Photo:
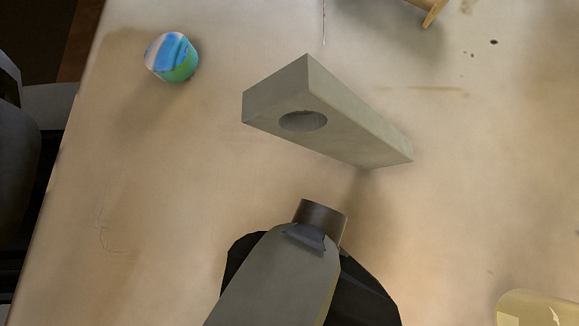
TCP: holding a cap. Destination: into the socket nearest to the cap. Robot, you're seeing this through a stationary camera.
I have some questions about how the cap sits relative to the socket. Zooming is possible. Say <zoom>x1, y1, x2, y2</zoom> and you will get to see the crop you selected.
<zoom>220, 110, 390, 280</zoom>
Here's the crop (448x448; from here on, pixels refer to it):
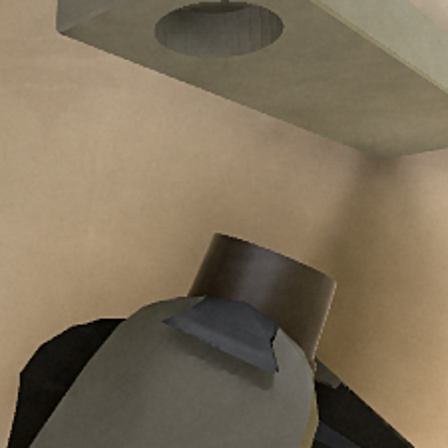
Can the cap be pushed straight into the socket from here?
No. Swing the cap's rear end 23.4° right, pivoting on its leading end. Shift the cap 5.4 mm left and 1.9 mm closer to the camera. Then slide it straight in.
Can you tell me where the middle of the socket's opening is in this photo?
(218, 32)
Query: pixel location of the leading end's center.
(273, 258)
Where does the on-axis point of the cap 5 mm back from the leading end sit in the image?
(258, 300)
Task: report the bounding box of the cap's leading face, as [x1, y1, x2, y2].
[213, 233, 337, 284]
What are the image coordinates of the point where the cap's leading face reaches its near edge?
(276, 252)
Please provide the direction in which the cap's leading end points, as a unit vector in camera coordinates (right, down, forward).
[0.38, -0.90, 0.21]
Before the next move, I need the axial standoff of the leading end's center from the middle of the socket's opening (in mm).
27.6 mm
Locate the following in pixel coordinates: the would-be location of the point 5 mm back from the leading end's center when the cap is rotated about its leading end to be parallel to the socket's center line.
(276, 304)
